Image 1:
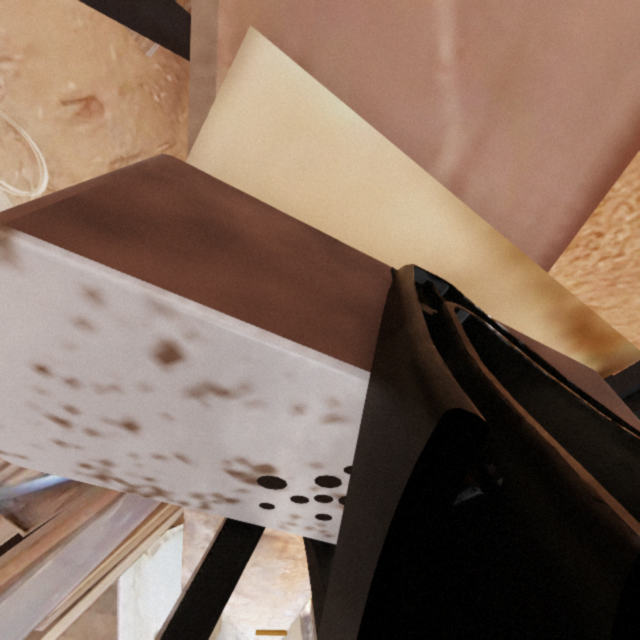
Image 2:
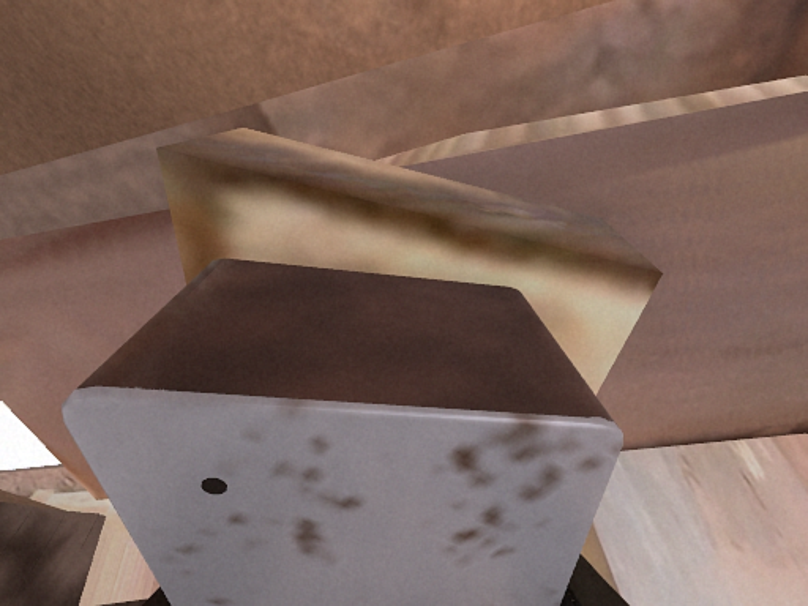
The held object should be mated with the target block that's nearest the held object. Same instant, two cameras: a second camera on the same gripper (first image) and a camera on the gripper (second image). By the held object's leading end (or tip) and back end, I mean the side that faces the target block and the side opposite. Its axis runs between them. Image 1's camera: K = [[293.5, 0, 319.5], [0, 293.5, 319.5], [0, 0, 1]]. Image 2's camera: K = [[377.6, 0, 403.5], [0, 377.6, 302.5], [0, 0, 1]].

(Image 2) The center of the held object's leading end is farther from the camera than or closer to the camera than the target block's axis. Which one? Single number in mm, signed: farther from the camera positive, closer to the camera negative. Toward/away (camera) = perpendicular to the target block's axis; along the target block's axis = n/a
4.4

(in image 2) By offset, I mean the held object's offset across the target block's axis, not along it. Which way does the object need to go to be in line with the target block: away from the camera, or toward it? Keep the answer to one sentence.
It needs to go toward the camera.

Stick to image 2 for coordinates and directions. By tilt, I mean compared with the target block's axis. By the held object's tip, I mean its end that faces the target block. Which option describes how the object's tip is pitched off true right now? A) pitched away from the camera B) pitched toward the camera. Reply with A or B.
A

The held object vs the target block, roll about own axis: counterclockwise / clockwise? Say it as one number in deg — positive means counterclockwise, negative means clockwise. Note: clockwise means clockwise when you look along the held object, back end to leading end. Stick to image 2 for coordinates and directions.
6.9

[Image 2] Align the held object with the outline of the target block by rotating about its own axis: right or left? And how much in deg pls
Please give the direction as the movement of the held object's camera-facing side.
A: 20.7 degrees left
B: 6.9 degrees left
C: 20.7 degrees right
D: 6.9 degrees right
D

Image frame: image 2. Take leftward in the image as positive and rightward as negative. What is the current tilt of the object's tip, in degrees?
6.7°

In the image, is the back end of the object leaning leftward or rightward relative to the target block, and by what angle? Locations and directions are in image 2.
Rightward, 6.7°
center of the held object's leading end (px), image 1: (349, 358)
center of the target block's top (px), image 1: (360, 345)
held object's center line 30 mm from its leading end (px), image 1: (350, 462)
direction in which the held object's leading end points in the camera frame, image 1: [0.07, -0.62, 0.78]
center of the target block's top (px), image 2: (384, 442)
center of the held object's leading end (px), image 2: (379, 484)
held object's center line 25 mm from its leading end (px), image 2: (378, 592)
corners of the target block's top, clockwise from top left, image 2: (156, 155), (684, 233), (494, 581), (238, 543)
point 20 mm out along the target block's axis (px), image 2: (373, 512)
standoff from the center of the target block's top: 10.0 mm
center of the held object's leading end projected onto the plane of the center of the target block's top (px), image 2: (383, 452)
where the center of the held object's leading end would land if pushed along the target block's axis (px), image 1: (349, 339)
